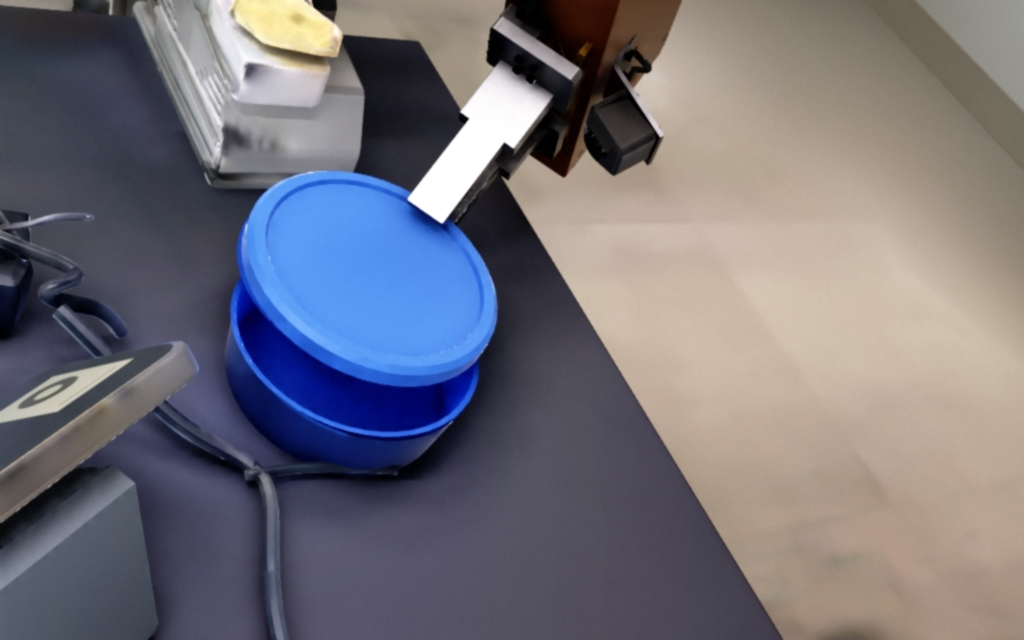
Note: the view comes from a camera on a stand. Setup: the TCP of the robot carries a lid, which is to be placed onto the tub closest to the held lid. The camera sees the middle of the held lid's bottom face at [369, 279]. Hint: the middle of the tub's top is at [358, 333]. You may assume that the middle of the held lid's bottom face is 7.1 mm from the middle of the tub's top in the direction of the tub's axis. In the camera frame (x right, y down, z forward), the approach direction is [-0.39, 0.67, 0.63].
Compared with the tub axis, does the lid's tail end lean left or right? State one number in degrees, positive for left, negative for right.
-0.3

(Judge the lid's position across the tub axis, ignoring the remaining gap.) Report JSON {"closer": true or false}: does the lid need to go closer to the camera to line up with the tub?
{"closer": true}

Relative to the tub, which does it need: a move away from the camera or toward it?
toward

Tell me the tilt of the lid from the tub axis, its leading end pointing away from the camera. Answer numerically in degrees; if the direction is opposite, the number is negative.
-0.3

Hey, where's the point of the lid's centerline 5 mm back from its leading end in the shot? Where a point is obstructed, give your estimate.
[374, 269]

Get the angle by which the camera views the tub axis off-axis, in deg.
47.0 degrees

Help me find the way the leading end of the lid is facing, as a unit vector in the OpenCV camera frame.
[-0.40, 0.67, 0.63]

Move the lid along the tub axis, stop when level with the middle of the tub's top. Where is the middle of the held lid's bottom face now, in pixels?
[363, 293]

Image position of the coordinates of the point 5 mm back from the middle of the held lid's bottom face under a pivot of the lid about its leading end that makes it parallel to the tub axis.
[374, 269]
